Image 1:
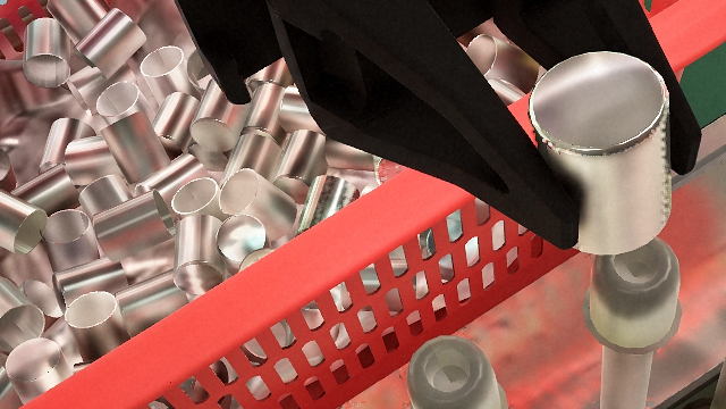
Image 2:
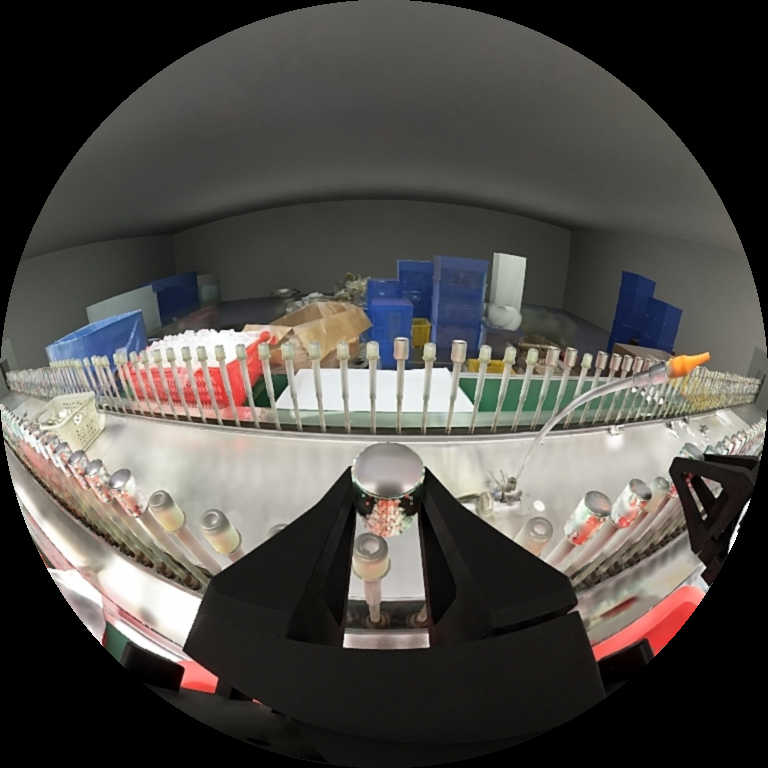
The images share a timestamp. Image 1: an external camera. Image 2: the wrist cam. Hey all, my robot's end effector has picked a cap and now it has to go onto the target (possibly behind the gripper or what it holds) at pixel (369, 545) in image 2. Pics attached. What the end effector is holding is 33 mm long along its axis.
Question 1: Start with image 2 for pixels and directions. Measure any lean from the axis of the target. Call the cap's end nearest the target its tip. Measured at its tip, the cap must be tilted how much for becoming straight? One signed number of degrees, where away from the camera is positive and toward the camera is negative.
-7°
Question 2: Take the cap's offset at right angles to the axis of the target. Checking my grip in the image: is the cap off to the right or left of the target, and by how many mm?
Right, 9 mm
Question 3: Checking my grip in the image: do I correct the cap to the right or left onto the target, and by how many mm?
Left, 9 mm
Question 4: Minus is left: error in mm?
9 mm
